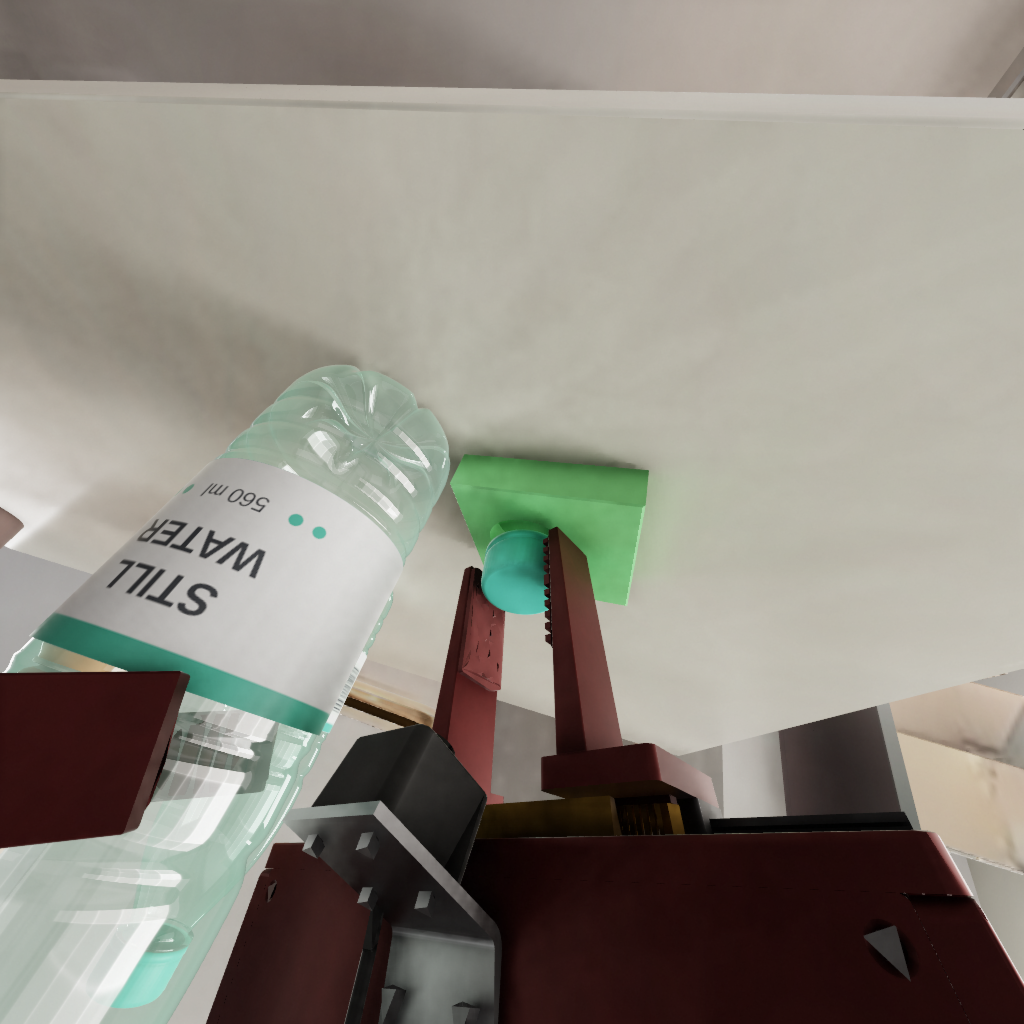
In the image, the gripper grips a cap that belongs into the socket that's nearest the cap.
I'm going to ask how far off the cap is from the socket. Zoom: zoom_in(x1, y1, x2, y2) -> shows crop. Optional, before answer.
zoom_in(450, 460, 610, 620)
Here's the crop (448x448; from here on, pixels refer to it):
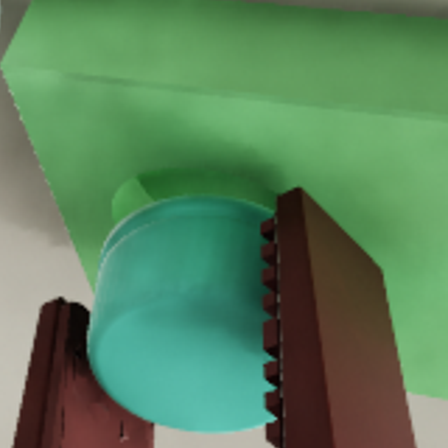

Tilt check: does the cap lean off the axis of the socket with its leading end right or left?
left

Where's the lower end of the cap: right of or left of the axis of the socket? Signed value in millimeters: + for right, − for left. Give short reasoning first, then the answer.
Leading end at (209, 276), socket at (219, 237)
Gap along the axis ≈ 6.8 mm
Pushed straight in, it lands at (221, 238)
Its miss has a component of 2.2 px right
Scale that way ≈ 6.57 px/mm
Offset = 2.2 / 6.57 = 0.3 mm
=> 0.3

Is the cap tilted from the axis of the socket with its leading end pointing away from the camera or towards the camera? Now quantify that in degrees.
away, 15°

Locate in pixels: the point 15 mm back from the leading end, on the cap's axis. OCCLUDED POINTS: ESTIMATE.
(202, 356)

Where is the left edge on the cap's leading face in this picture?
(100, 255)

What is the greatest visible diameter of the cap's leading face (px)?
223 px

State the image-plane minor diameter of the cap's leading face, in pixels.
153 px

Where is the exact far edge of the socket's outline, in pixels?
(204, 288)

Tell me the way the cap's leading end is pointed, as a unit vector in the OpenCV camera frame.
[0.10, -0.64, 0.76]

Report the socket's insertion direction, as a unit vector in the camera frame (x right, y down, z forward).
[0.27, -0.78, 0.57]

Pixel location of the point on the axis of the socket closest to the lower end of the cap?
(208, 275)
